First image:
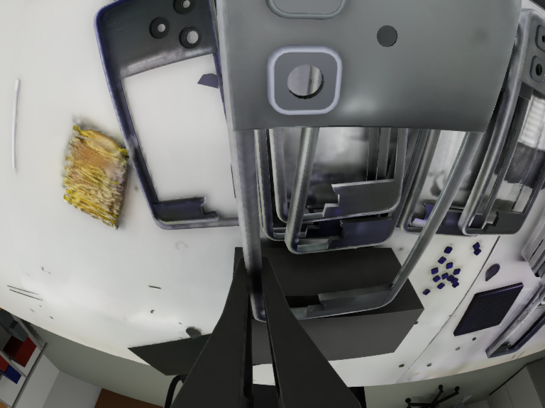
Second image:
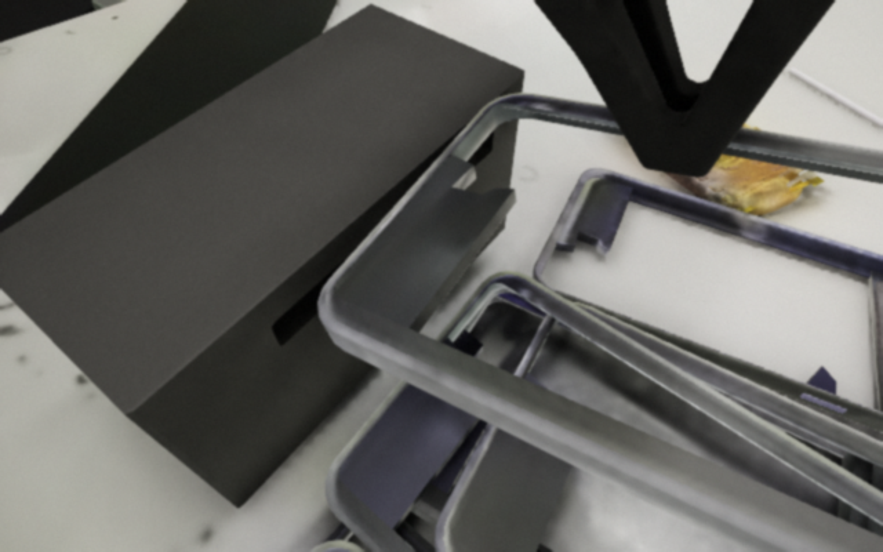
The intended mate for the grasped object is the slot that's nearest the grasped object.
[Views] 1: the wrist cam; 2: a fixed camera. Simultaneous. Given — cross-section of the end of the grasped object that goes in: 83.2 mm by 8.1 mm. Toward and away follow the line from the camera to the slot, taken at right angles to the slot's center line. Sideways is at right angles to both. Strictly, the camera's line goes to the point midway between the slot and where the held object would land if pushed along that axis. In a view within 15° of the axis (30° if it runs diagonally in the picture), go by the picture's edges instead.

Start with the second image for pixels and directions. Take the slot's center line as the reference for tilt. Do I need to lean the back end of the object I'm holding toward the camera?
No.

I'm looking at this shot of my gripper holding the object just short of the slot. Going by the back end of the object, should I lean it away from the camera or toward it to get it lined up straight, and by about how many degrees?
Away from the camera, 7°

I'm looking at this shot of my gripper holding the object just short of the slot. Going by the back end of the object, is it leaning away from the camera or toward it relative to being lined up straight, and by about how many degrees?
Toward the camera, 7°

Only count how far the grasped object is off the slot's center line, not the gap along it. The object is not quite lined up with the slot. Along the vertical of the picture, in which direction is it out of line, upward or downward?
Upward

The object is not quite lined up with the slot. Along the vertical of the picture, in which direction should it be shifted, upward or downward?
Downward

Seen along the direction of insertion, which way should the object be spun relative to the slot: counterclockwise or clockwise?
It should be spun clockwise.

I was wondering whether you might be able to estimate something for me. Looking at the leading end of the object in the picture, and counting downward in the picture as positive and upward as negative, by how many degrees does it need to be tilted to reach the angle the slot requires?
-11°

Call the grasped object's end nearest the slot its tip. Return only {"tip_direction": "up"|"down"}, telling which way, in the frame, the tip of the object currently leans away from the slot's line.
{"tip_direction": "down"}

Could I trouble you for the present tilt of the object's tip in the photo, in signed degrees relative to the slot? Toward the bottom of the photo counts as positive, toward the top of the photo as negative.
+11°

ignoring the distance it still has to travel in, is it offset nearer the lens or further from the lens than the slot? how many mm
nearer the lens, 9.4 mm

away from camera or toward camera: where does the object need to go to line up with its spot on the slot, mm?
away from camera, 9.4 mm
